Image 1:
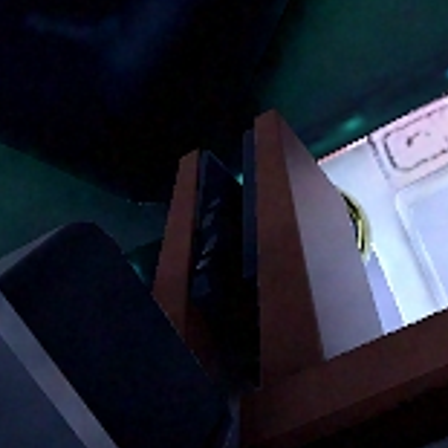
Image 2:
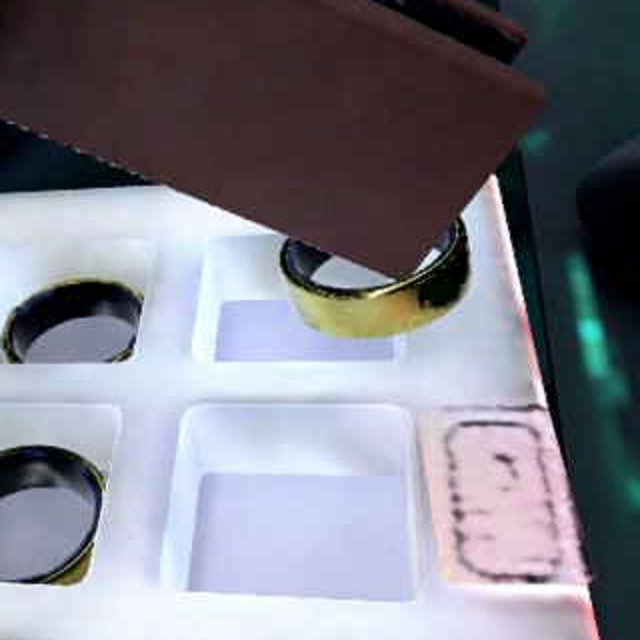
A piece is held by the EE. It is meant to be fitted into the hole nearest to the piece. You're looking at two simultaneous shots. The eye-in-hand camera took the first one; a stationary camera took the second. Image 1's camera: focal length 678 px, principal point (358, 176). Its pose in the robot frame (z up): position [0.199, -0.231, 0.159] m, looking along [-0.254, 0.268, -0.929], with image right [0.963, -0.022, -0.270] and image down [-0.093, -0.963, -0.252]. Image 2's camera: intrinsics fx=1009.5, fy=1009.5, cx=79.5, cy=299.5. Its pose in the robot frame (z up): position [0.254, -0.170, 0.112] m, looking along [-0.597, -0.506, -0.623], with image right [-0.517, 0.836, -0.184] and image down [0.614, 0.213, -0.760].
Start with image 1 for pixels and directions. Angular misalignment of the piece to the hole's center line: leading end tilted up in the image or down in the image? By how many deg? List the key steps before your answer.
Leading end at (320, 238)
10 mm back along its center line: (304, 238)
If it were straight, that would be at (304, 230)
The difference has a component of 7.7 px down in the image
At about 5.02 px/mm, that's 7.7 / 5.02 = 1.5 mm
Its back end leans asin(1.5 / 10) = 9° that way, so its leading end points up in the image
Answer: Up, 9°

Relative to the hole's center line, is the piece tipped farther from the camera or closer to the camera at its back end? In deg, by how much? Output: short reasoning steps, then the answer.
Leading end at (320, 238)
10 mm back along its center line: (304, 238)
If it were straight, that would be at (304, 230)
The difference has a component of 3.0 px closer to the camera
At about 4.61 px/mm, that's 3.0 / 4.61 = 0.7 mm
Its back end leans asin(0.7 / 10) = 4° that way, so its leading end points farther from the camera
Answer: Closer, 4°

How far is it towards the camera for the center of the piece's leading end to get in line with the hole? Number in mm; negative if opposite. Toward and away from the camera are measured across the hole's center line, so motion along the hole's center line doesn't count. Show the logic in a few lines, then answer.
Image 1: leading end at (320, 238), hole at (326, 294)
Image 2: leading end at (378, 285), hole at (298, 292)
Let g be the gap along the axis, d the offset away from image 1's camera, and s the offset downward in image 1
s ≈ -10.7 mm
In image 1 it looks 4.5 mm out along the axis: 0.33 g + 0.94 d + 0.1 s = 4.5
In image 2 it looks 0.3 mm out along the axis: 0.77 g + 0.42 d + 0.48 s = 0.3
Solving: g = 4.7 mm, d = 4.3 mm
Answer: +4.3
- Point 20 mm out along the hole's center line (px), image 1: (293, 285)
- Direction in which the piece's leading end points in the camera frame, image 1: [0.27, 0.09, 0.96]
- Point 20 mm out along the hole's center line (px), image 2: (290, 173)
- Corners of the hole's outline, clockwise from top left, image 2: (209, 238), (394, 230), (405, 359), (192, 360)
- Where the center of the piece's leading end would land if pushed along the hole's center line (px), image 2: (378, 312)
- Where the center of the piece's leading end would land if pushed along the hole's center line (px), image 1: (327, 241)

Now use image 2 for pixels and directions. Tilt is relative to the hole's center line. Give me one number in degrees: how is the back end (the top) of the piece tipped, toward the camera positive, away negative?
-4°

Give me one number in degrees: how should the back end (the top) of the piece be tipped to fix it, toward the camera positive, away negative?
+4°
